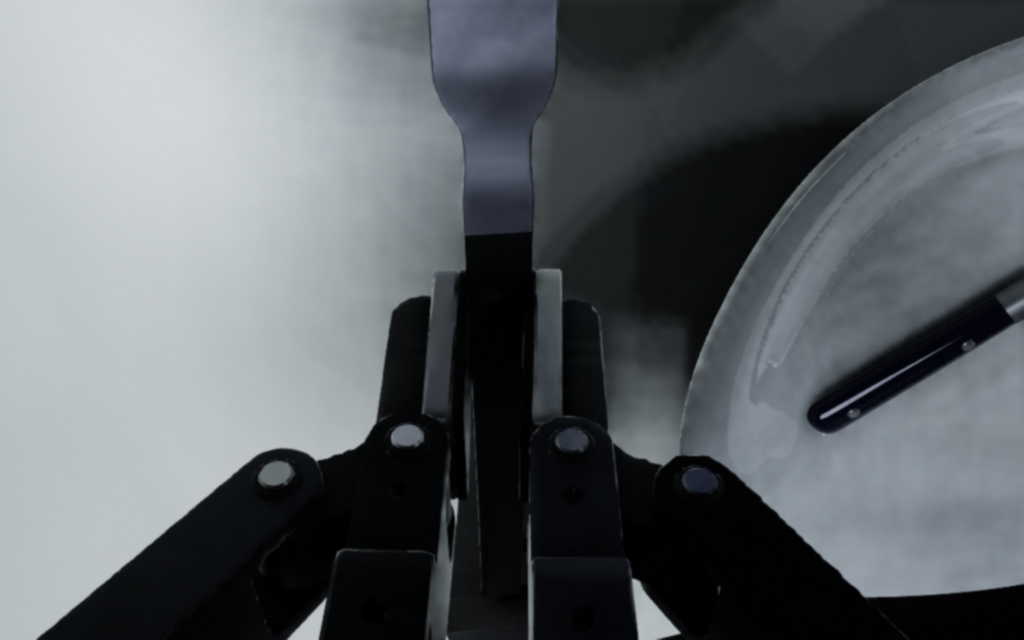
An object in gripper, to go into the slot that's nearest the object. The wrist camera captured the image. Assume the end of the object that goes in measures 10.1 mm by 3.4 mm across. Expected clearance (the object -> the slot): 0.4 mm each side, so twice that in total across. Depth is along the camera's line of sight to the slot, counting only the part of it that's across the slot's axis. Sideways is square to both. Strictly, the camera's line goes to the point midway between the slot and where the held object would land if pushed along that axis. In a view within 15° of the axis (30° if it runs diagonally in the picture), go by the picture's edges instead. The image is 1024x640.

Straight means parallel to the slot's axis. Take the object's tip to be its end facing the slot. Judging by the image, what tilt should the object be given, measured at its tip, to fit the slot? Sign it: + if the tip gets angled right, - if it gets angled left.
14°
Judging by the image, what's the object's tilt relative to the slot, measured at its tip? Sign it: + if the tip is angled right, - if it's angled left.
-14°
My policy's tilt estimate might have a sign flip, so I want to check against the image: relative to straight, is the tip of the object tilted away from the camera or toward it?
The tip is tilted away from the camera.
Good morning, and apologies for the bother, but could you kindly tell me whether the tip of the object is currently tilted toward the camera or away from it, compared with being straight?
Away
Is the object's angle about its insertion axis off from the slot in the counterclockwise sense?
Yes.
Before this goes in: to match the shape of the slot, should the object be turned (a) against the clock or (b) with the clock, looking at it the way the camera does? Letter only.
b
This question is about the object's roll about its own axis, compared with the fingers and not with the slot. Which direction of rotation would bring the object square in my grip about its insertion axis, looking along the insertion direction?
Clockwise
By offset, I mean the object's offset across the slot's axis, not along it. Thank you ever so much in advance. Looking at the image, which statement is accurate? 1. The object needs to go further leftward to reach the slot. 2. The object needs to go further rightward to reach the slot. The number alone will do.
2
